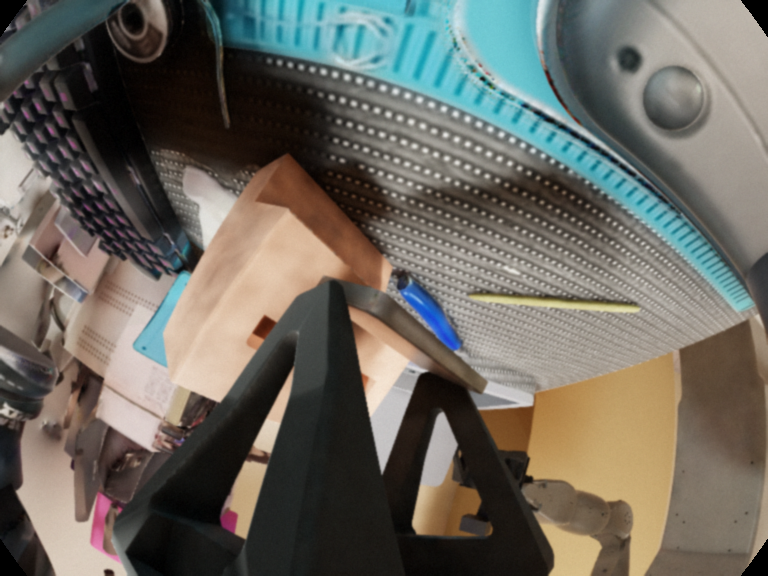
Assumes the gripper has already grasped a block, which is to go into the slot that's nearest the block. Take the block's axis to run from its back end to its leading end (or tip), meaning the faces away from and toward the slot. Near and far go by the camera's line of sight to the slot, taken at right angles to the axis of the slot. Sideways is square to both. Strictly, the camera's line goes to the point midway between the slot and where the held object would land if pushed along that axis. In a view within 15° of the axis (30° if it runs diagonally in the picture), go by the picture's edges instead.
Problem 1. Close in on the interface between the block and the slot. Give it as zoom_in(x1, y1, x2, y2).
zoom_in(120, 180, 450, 510)
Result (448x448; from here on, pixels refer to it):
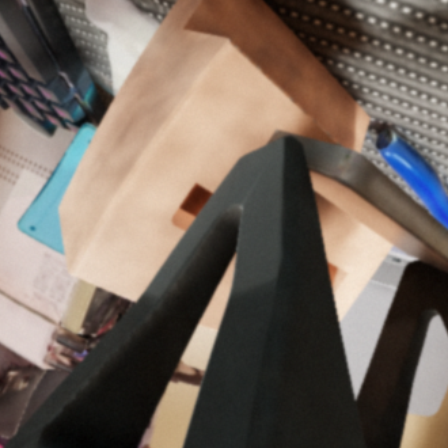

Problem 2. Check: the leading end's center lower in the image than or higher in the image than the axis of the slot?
higher

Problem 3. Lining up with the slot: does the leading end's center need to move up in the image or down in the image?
down

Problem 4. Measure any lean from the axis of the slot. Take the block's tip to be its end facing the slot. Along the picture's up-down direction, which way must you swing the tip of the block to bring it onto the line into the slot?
Upward

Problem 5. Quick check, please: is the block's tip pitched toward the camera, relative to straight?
No

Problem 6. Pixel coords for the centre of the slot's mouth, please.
x=273, y=253

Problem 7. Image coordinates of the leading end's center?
x=347, y=203

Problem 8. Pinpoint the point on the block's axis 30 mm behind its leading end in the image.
x=446, y=242

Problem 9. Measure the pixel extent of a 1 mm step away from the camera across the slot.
2.8

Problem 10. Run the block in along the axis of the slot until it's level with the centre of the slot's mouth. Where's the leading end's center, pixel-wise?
x=315, y=182

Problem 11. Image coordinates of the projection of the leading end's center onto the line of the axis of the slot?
x=301, y=280

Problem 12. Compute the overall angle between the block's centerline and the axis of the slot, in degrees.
9 deg
